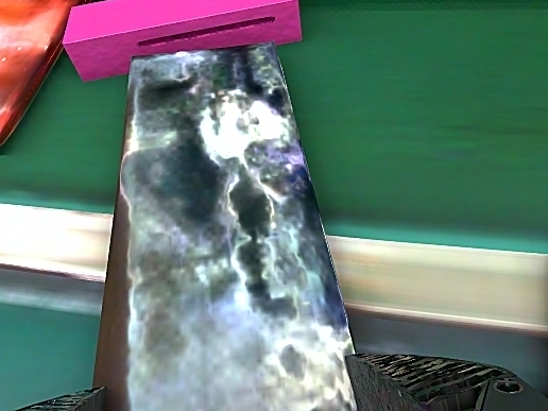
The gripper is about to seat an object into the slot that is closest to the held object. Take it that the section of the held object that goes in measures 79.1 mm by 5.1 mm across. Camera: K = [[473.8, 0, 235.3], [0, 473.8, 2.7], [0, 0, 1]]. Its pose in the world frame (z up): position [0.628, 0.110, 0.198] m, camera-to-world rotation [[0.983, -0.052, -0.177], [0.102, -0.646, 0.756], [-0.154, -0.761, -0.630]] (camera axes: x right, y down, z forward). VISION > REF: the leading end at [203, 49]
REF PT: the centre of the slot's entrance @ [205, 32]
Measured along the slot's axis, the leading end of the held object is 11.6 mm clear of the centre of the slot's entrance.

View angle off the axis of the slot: 42°
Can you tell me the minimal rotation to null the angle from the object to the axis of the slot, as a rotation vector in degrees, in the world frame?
[3, 1, 0]
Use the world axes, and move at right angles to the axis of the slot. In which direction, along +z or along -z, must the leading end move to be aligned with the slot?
+z
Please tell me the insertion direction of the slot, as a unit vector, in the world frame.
[-0.21, 0.98, 0.00]
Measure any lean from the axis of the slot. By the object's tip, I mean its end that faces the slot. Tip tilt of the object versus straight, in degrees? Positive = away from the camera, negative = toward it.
+3°
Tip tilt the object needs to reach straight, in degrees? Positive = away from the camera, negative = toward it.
-3°
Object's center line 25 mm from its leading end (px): [205, 81]
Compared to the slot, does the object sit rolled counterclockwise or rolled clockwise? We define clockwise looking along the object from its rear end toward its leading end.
Clockwise
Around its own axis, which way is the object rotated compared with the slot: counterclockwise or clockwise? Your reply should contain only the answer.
Clockwise
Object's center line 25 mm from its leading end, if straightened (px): [206, 83]
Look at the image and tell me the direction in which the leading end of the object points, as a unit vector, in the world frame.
[-0.21, 0.98, -0.05]
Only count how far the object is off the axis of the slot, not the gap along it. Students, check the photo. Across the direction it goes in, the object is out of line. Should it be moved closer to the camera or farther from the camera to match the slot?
Closer
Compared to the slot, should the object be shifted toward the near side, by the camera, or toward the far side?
Toward the near side, 1.9 mm.
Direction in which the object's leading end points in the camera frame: [-0.10, -0.58, 0.81]
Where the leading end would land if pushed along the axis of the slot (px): [202, 35]
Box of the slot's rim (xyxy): [136, 17, 275, 47]
